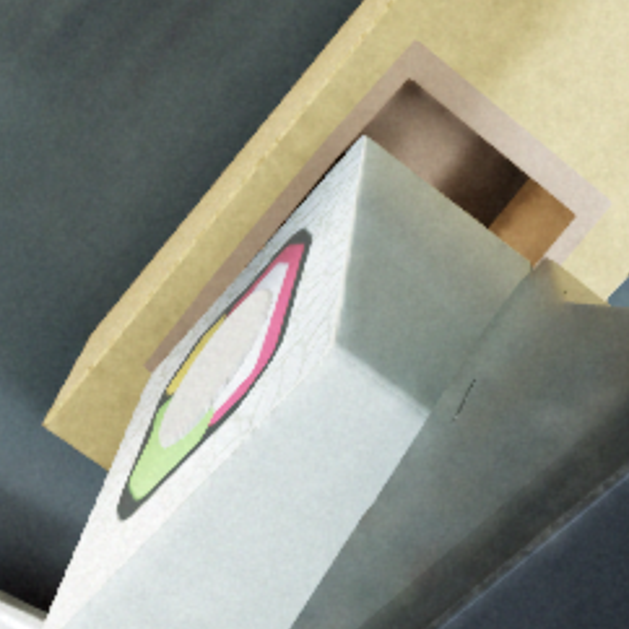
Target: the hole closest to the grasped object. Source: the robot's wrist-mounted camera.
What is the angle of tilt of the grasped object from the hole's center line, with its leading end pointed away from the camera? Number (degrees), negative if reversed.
-10
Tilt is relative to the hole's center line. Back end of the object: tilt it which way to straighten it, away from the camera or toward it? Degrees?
Toward the camera, 10°
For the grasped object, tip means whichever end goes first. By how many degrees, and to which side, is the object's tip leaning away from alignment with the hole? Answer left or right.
7 degrees, right
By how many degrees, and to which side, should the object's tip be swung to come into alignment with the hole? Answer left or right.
7 degrees, left
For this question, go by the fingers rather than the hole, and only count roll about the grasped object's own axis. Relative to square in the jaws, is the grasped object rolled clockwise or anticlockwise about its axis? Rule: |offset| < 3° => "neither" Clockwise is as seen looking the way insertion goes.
neither
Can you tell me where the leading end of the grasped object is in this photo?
(332, 319)
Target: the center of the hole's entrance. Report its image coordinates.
(375, 285)
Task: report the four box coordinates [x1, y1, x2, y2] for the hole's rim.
[173, 74, 580, 478]
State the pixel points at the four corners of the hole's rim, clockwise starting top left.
(406, 74), (580, 217), (346, 478), (173, 352)
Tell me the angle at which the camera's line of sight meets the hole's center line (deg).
20
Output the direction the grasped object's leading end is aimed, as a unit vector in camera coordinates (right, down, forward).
[0.07, -0.40, 0.91]
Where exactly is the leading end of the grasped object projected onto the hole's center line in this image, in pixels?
(379, 313)
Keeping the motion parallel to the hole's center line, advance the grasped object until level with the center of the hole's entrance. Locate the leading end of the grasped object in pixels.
(331, 291)
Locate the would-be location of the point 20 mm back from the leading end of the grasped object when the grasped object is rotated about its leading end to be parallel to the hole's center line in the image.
(335, 405)
